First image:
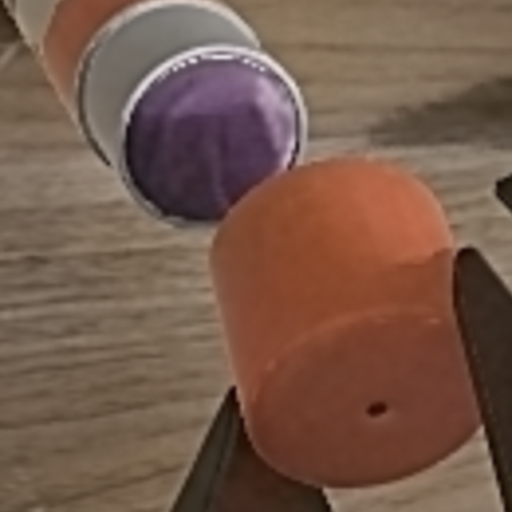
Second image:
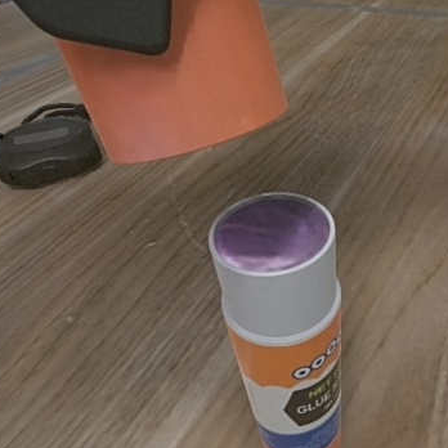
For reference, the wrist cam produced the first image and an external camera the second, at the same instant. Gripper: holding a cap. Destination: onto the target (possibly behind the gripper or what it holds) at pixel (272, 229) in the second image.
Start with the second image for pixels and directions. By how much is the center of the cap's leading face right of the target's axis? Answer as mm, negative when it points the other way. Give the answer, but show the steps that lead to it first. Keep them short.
Leading end at [201, 129], target at [272, 229]
Gap along the axis ≈ 23.2 mm
Pushed straight on, it lands at [229, 242]
Its miss has a component of 44.8 px left
Scale that way ≈ 5.3 px/mm
Offset = 44.8 / 5.3 = 8.5 mm
Answer: -8.5

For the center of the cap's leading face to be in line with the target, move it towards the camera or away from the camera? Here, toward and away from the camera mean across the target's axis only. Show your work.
The second image: leading end at [201, 129], target at [272, 229]
The first image: leading end at [328, 252], target at [213, 140]
Let g be the gap along the axis, d the offset away from the second image's camera, and s the offset to the right in the second image
s ≈ -8.4 mm
In the second image it looks 16.3 mm out along the axis: 0.76 g + 0.64 d + 0.04 s = 16.3
In the first image it looks 1.7 mm across the axis (right is positive): -1.0 d = 1.7
Solving: g = 23.3 mm, d = -1.7 mm
Answer: away

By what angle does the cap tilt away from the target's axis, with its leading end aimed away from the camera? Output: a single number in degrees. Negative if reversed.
-16

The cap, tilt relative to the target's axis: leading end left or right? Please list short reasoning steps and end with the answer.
Leading end at [201, 129]
10 mm back along its center line: [175, 59]
If it were straight, that would be at [184, 61]
The difference has a component of 10.0 px left
At about 7.5 px/mm, that's 10.0 / 7.5 = 1.3 mm
Its back end leans asin(1.3 / 10) = 7° that way, so its leading end points right
Answer: right
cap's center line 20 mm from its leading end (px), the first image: [367, 377]
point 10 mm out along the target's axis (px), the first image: [238, 169]
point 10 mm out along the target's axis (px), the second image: [265, 186]
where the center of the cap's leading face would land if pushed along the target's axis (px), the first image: [262, 178]

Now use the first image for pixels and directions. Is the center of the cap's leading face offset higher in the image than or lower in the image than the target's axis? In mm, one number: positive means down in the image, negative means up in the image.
5.9

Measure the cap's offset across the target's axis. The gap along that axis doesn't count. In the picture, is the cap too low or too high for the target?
It's too low in the picture.
